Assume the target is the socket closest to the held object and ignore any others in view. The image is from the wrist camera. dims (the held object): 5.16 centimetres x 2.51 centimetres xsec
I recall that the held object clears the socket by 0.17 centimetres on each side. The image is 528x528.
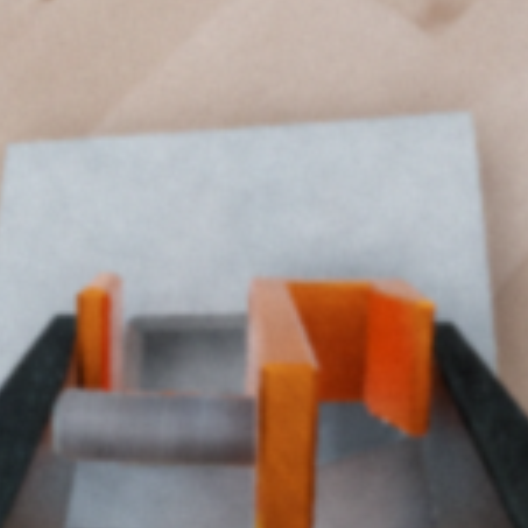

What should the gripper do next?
Swing the held object's upper end 10 deg left and 26 deg toward the top of the picture, pivoting on its lower end. Turn it 3 deg counterclockwise, as seen from its upper end. Shift the held object 2.8 mm right and 4.6 mm toward the bottom of the picture. Then slide it straight in.

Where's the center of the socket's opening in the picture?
(274,388)

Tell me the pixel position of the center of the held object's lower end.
(248,350)

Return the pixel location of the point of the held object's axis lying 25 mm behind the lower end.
(251,390)

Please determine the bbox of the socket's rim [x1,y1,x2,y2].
[119, 303, 433, 469]

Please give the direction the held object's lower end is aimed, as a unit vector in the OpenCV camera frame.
[-0.02, 0.06, 1.00]

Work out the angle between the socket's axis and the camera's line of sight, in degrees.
14

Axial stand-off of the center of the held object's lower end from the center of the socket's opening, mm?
Hard to tell from nearly end-on: about 0 to 15 mm. A side view would settle it.

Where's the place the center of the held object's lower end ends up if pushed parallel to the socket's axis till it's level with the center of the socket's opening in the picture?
(258,363)
